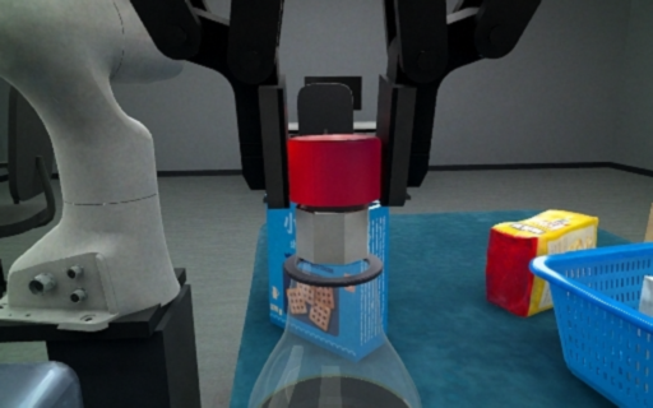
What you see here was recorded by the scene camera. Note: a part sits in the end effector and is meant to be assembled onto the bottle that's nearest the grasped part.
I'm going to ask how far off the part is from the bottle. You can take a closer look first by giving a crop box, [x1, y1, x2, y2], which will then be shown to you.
[260, 110, 420, 270]
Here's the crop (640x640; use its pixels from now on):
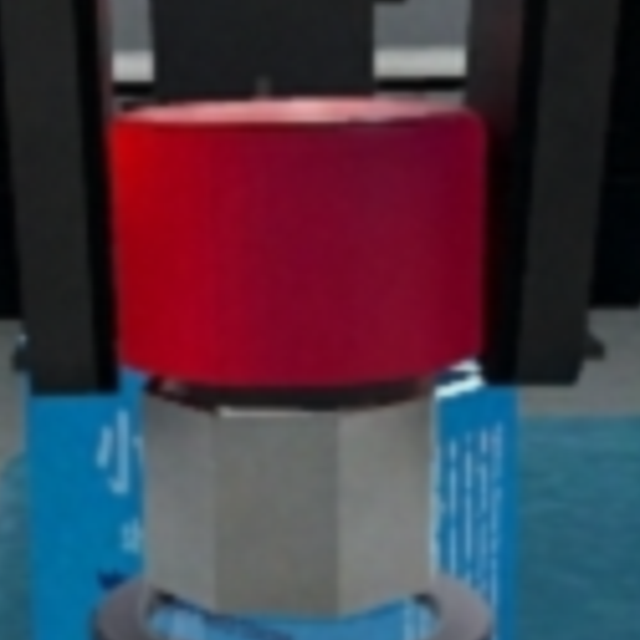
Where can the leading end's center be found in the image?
(298, 346)
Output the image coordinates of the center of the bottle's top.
(291, 379)
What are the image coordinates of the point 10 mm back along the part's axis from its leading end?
(295, 223)
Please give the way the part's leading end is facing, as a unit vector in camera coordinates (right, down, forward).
[0.02, 0.98, 0.21]
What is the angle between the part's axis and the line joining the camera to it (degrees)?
79
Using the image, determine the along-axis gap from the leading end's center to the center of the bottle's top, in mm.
2.2
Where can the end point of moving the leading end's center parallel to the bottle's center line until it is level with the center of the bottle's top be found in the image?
(298, 372)
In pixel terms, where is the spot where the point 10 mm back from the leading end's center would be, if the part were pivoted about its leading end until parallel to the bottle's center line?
(297, 224)
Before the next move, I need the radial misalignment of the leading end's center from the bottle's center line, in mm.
2.5
